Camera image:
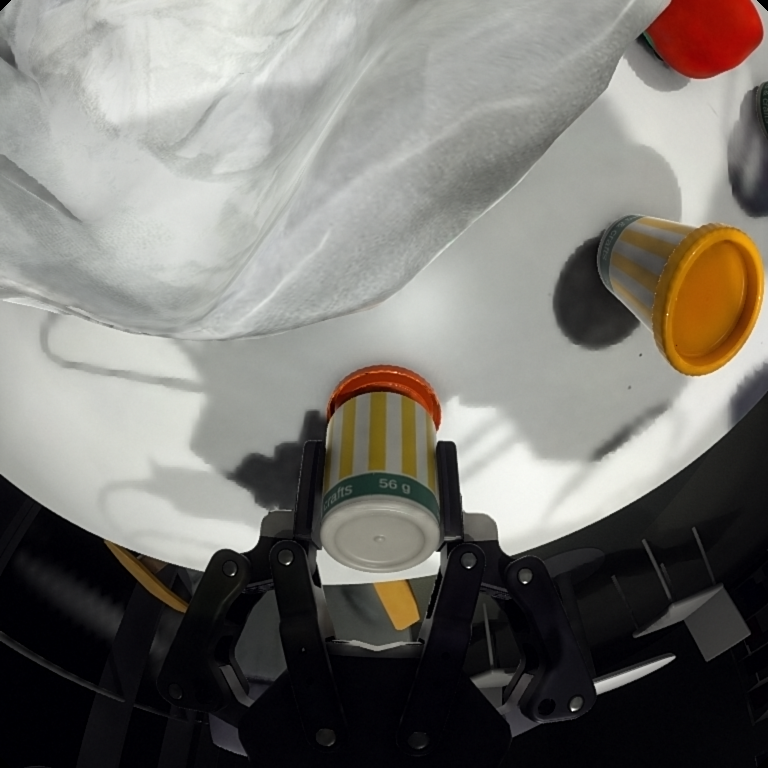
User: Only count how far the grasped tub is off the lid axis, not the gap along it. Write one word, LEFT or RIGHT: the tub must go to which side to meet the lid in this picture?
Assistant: RIGHT

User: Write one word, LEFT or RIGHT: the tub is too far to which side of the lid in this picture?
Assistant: LEFT

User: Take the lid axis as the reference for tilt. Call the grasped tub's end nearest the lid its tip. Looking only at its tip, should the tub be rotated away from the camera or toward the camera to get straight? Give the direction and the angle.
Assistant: Toward the camera, 4°
